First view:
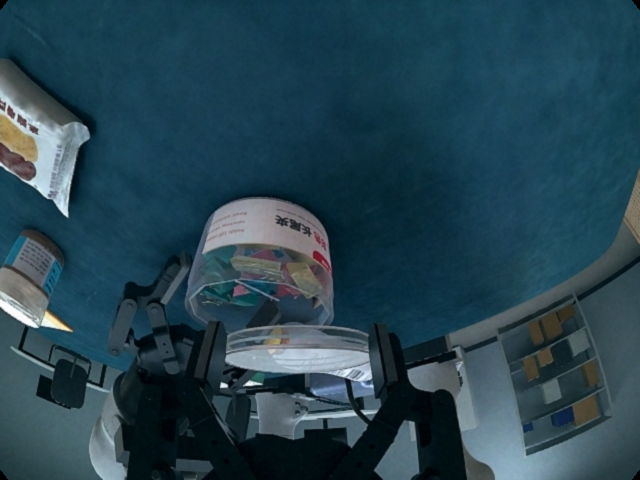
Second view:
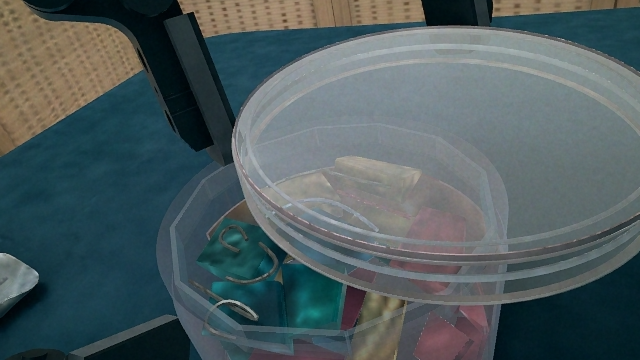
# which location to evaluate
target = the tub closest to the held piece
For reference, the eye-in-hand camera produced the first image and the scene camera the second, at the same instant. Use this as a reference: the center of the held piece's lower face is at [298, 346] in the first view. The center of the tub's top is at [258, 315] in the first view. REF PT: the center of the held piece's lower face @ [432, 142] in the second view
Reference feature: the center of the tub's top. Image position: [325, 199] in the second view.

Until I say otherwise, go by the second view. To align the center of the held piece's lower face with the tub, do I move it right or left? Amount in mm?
left, 30.3 mm
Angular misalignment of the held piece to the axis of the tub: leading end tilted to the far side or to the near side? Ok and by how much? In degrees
far side, 4 degrees
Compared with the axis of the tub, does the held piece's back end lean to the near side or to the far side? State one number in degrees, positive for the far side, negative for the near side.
-4
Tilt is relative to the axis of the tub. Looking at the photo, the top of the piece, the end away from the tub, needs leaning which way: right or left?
left
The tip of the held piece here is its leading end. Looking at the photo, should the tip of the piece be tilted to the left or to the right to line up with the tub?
To the right.
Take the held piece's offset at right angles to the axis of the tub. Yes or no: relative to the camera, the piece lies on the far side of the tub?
No
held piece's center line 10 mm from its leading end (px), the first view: [298, 360]
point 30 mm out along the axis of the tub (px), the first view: [256, 360]
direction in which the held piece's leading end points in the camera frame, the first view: [-0.04, -0.81, 0.58]
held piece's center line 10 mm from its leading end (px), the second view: [434, 108]
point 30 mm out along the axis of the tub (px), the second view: [307, 104]
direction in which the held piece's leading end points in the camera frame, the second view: [0.12, 0.78, 0.62]
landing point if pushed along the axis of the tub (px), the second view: [433, 189]
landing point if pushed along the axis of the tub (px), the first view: [297, 326]
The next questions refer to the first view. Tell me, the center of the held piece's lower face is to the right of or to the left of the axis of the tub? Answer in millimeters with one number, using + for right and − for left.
26.4
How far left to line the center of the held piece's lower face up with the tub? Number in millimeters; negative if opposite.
26.4
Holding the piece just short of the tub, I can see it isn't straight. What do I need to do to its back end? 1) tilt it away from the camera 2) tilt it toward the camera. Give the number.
2
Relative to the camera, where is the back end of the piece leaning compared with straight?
Away from the camera
